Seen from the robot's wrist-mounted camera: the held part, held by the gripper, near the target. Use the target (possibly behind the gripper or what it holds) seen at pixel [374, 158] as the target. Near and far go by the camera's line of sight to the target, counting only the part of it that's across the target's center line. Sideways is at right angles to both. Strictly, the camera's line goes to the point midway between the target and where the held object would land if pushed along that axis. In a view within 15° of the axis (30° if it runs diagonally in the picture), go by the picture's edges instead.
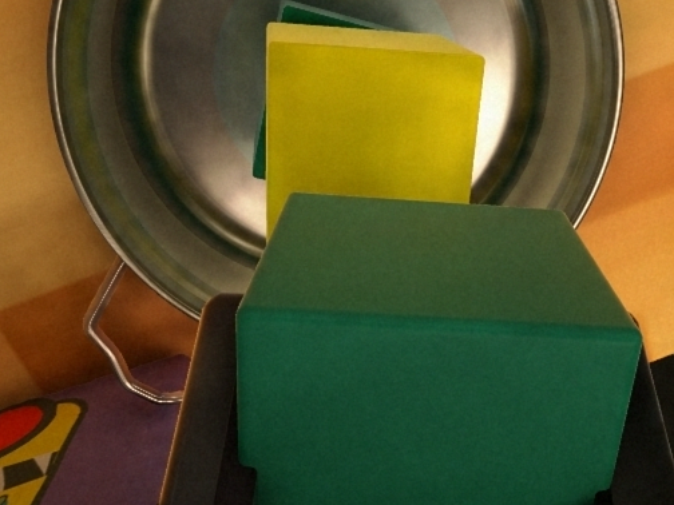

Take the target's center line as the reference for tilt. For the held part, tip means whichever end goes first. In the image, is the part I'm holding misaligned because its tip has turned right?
Yes
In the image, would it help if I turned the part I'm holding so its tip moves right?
No
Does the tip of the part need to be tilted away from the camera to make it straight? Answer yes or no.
no
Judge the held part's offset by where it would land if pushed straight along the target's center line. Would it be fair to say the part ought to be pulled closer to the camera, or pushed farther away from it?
pulled
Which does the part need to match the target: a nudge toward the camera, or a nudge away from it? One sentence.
It needs a nudge toward the camera.
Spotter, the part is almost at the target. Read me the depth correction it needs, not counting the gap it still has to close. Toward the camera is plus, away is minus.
+11.4 mm
